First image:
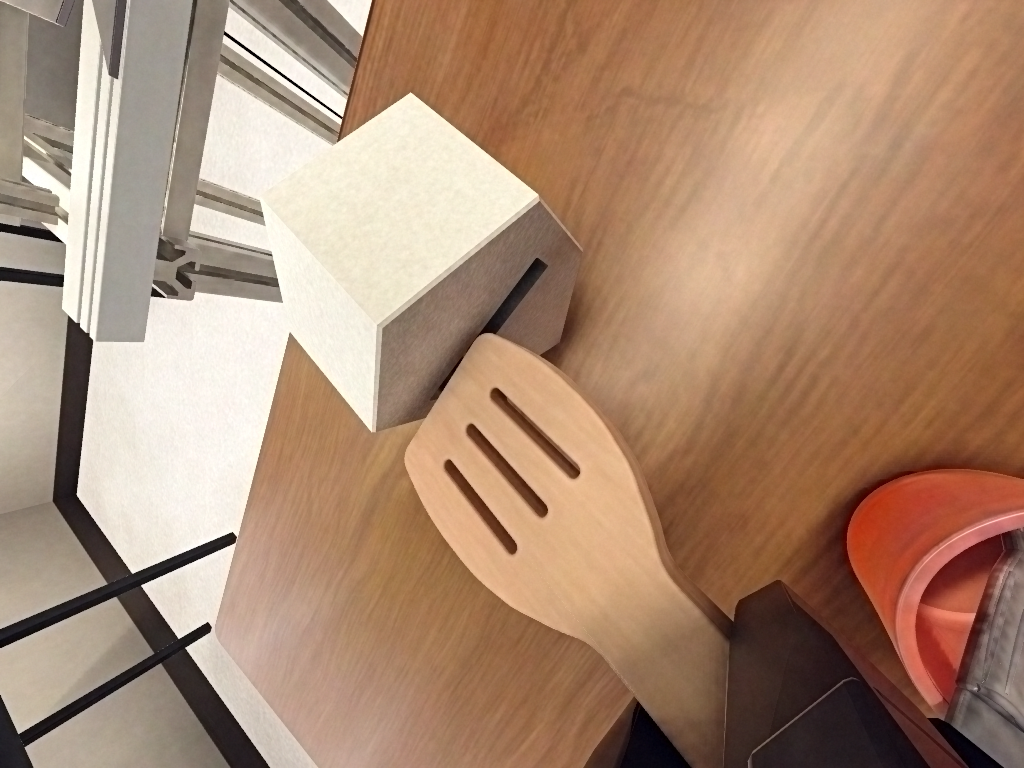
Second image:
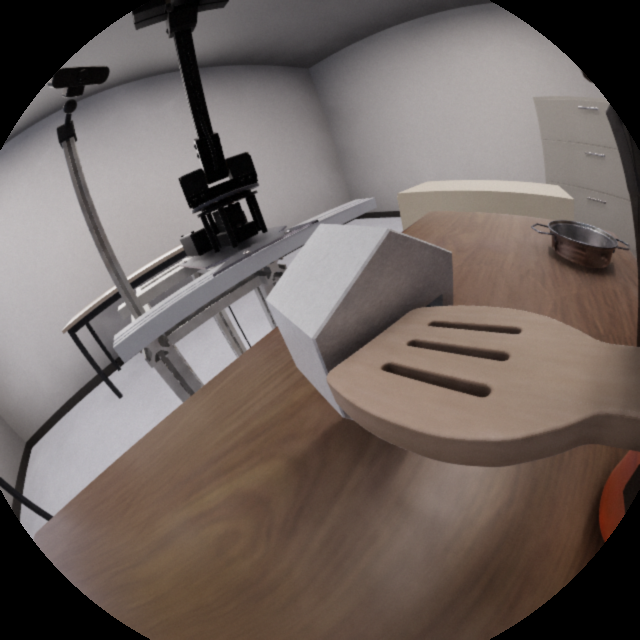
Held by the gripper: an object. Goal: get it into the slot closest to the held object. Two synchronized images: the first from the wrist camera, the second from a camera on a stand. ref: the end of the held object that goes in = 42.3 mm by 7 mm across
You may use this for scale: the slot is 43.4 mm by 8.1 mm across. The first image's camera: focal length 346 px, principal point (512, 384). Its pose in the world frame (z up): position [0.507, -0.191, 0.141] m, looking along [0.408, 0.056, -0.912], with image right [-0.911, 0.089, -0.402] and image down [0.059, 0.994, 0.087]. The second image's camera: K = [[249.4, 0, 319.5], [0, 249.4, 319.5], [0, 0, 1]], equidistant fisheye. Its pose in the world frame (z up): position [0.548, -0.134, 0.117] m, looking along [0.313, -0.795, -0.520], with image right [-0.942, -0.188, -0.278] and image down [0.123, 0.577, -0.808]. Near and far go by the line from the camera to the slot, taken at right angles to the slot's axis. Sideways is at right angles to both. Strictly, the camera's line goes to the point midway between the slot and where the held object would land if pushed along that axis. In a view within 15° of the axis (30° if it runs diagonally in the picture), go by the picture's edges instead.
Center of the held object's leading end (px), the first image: (448, 396)
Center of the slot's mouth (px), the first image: (485, 336)
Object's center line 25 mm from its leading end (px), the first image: (516, 471)
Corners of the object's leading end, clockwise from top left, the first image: (480, 328), (498, 336), (422, 453), (400, 454)
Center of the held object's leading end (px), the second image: (378, 347)
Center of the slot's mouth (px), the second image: (405, 332)
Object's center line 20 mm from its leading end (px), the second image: (441, 360)
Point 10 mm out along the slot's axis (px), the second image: (428, 345)
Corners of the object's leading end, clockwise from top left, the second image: (322, 374), (413, 307), (418, 327), (332, 396)
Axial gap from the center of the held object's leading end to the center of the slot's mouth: 4.7 mm
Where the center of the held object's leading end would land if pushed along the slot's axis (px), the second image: (367, 340)
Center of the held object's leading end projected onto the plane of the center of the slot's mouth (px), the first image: (436, 382)
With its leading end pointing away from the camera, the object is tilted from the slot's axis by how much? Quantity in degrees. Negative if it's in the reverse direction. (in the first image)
16
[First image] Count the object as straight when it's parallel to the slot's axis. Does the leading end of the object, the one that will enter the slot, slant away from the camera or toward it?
away
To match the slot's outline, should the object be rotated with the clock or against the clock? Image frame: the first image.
against
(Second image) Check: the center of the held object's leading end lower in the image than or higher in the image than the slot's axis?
Lower
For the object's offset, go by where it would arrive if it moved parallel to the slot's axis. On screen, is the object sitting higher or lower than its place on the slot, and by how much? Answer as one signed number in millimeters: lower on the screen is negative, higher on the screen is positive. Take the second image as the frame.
-7.7 mm
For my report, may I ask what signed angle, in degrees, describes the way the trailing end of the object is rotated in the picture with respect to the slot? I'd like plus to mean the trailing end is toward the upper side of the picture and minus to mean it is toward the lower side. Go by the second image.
+15°
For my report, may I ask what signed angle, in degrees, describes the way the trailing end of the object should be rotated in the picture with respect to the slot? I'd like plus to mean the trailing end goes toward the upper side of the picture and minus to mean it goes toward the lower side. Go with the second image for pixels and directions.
-15°
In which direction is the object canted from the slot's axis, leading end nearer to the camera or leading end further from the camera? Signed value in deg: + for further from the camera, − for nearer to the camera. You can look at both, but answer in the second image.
7
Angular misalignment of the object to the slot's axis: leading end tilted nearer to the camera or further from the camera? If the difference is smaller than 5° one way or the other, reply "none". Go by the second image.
Further
